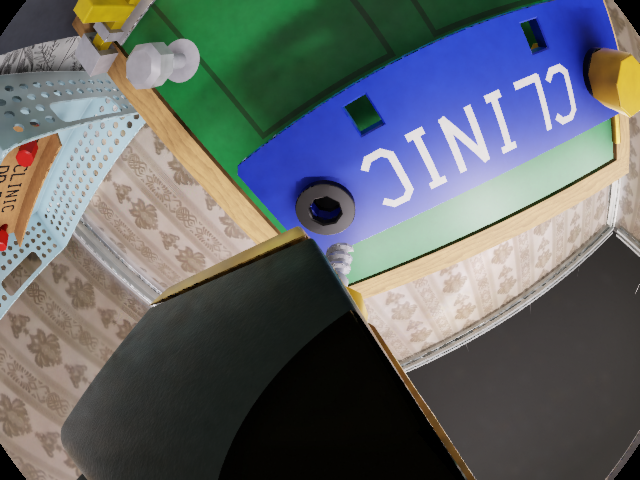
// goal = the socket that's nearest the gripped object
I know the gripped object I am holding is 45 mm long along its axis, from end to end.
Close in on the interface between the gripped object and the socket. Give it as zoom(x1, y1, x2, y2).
zoom(270, 170, 400, 300)
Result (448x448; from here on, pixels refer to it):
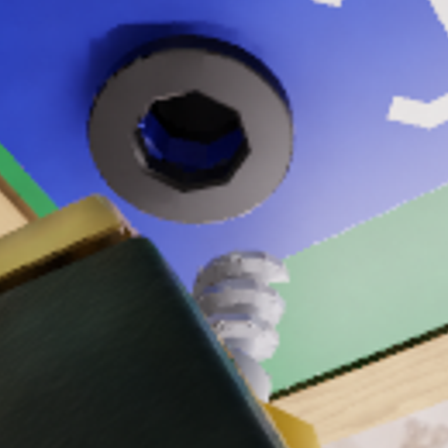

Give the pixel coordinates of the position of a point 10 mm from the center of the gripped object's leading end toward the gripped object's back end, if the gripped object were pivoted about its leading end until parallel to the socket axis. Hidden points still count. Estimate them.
[241, 331]

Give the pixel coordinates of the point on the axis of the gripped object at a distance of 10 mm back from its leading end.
[230, 329]

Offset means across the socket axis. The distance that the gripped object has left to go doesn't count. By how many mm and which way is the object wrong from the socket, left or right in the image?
7.6 mm right

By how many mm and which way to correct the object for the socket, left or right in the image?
7.6 mm left

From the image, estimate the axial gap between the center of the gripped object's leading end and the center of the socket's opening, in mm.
9.7 mm

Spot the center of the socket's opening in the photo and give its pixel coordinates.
[189, 142]

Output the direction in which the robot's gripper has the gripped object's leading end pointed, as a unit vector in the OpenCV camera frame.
[0.21, -0.61, 0.77]

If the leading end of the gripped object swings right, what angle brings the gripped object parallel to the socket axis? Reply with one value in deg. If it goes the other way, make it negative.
-6

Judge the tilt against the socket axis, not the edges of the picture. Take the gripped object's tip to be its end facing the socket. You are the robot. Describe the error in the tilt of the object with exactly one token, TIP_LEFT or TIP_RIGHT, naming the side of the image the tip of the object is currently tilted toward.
TIP_RIGHT

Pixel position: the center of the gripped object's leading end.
[244, 269]

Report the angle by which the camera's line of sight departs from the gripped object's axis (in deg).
40°

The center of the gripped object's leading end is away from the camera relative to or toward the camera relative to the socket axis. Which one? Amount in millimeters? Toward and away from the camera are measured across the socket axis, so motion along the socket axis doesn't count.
away, 9.8 mm

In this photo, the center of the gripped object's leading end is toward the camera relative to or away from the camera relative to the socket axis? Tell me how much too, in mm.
away, 9.8 mm

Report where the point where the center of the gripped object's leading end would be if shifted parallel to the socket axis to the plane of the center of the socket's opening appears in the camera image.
[247, 217]
